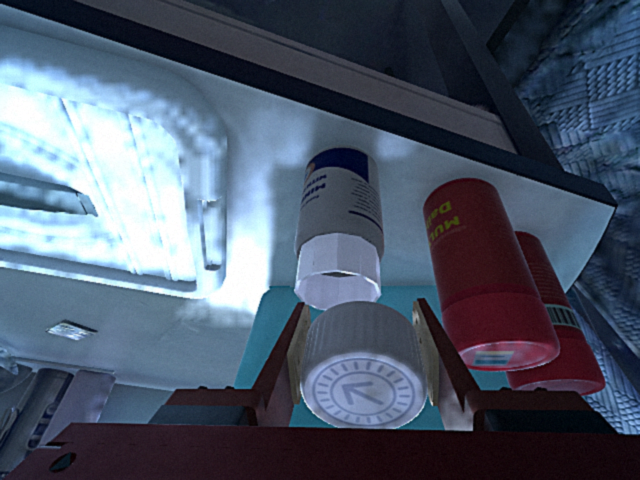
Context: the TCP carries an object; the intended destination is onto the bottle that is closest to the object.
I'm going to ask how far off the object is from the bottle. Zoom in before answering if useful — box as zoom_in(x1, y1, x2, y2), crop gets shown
zoom_in(260, 210, 500, 450)
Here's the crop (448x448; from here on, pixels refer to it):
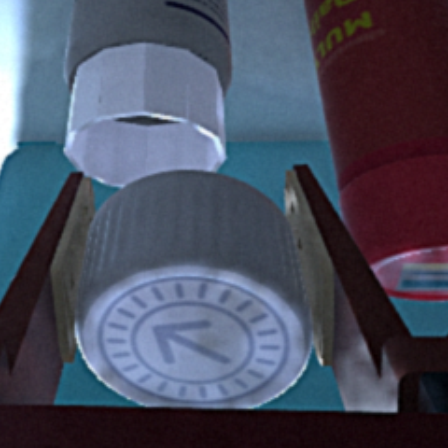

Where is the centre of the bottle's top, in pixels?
[143, 155]

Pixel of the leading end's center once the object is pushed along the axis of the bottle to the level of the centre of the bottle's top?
[188, 157]

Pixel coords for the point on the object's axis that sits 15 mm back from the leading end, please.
[190, 306]

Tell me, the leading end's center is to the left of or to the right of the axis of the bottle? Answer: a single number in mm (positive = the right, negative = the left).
11

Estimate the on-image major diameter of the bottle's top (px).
160

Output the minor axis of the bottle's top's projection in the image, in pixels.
77

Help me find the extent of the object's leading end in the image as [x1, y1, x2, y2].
[87, 168, 295, 322]

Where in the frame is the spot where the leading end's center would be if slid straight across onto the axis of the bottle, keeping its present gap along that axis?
[140, 248]

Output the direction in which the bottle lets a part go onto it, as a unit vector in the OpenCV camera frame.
[0.07, -0.79, 0.61]

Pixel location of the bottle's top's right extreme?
[224, 158]

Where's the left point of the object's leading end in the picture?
[87, 246]

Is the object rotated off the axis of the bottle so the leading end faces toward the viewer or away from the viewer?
away

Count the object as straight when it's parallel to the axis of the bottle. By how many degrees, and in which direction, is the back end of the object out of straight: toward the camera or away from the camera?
25°, toward the camera

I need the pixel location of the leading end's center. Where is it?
[189, 251]

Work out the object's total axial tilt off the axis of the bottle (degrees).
25
